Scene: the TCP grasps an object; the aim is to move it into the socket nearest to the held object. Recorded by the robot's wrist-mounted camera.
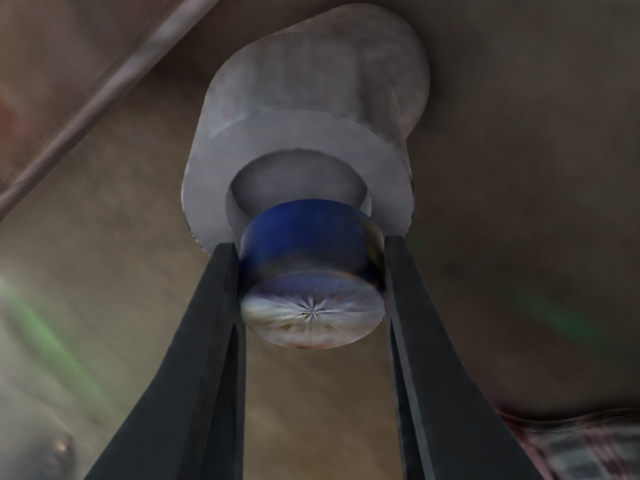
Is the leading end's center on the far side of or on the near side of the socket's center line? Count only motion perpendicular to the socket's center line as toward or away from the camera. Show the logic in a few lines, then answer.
Leading end at [312, 248], socket at [298, 210]
Gap along the axis ≈ 6.3 mm
Pushed straight in, it lands at [312, 228]
Its miss has a component of 18.3 px to the far side
Scale that way ≈ 3.57 px/mm
Offset = 18.3 / 3.57 = 5.1 mm
Final answer: Far side
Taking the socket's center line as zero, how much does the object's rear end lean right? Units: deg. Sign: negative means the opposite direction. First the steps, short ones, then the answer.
Leading end at [312, 248]
10 mm back along its center line: [312, 286]
If it were straight, that would be at [312, 282]
The difference has a component of 1.0 px right
At about 5.01 px/mm, that's 1.0 / 5.01 = 0.2 mm
Its rear end leans asin(0.2 / 10) = 1° that way, so its leading end points left
Final answer: 1
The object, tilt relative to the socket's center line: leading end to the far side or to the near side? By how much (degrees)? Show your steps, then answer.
If it were straight, the object would be seen about 42° from end-on
It's seen about 50° from end-on
Its rear end leans 50 - 42 = 8° to the far side, so its leading end points to the near side
Final answer: Near side, 8 degrees
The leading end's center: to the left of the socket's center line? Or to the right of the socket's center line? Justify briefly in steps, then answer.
Leading end at [312, 248], socket at [298, 210]
Gap along the axis ≈ 6.3 mm
Pushed straight in, it lands at [312, 228]
Its miss has a component of 14.8 px right
Scale that way ≈ 4.64 px/mm
Offset = 14.8 / 4.64 = 3.2 mm
Final answer: Right
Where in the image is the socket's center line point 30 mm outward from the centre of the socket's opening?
[294, 316]
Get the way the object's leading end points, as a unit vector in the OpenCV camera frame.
[-0.02, -0.76, 0.65]
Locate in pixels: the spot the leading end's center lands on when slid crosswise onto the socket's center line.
[297, 229]
